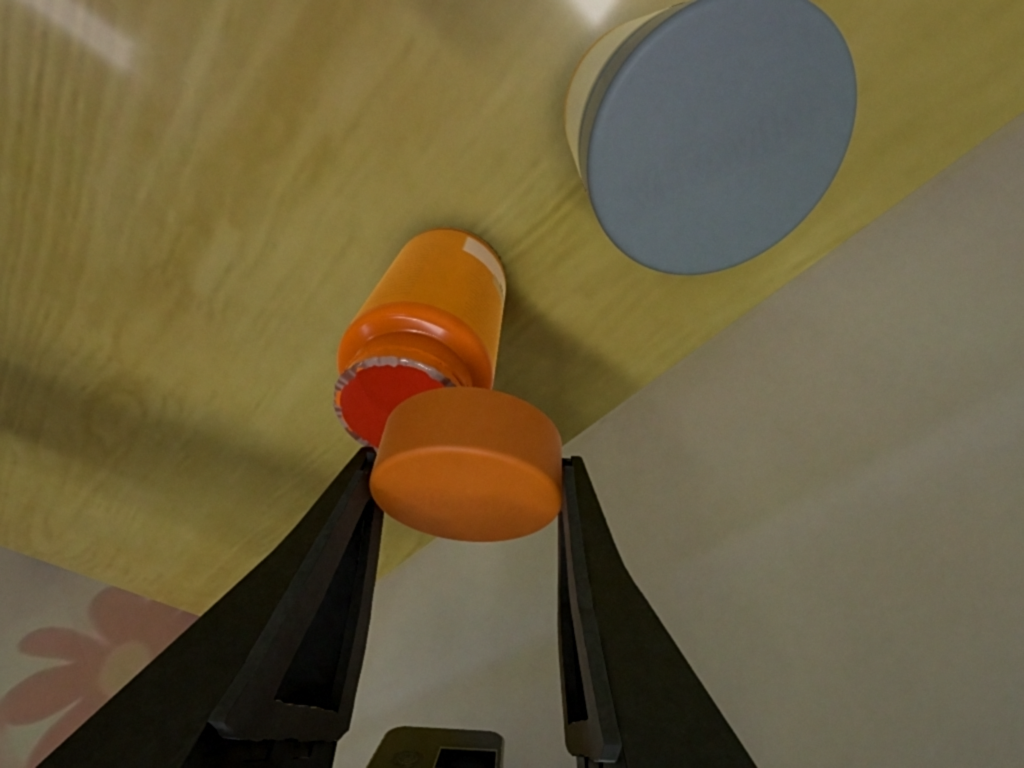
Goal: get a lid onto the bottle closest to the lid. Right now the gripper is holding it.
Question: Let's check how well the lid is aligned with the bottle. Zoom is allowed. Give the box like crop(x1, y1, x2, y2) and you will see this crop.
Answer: crop(250, 200, 690, 640)
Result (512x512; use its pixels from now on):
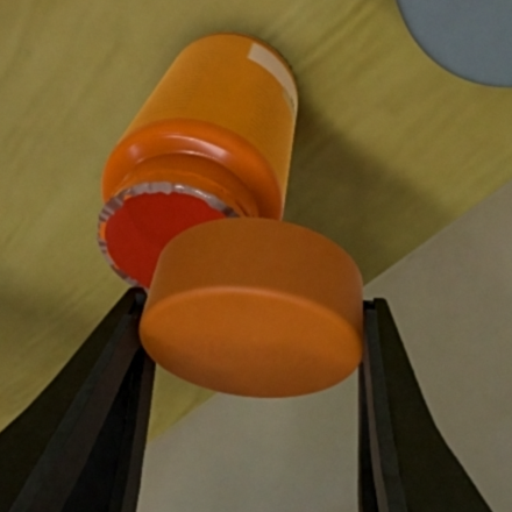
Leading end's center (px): [260, 284]
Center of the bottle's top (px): [175, 249]
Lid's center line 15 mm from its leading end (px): [252, 339]
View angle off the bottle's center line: 44°
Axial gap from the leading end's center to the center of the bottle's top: 7.6 mm
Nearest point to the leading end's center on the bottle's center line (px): [167, 269]
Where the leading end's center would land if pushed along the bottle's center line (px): [263, 263]
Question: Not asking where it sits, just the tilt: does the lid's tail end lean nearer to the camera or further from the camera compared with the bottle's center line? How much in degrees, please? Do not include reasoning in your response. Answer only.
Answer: Further, 10°
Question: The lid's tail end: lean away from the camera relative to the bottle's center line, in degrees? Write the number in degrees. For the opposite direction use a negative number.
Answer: 10
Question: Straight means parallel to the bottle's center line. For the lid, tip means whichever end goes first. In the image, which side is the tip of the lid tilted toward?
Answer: Left
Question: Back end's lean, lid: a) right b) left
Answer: a
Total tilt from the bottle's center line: 11°
